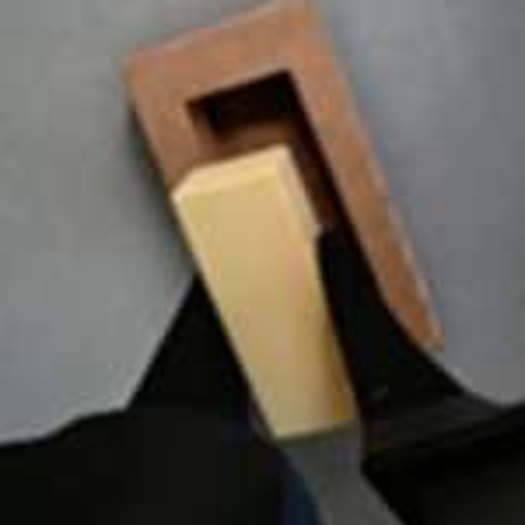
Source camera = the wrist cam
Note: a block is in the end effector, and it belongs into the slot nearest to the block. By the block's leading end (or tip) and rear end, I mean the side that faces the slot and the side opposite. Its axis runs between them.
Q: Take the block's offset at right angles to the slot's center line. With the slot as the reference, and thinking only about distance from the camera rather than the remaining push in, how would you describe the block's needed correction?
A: Closer to the camera

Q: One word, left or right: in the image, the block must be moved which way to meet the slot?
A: left

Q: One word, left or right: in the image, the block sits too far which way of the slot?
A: right

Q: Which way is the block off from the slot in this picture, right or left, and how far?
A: Right, 4 mm
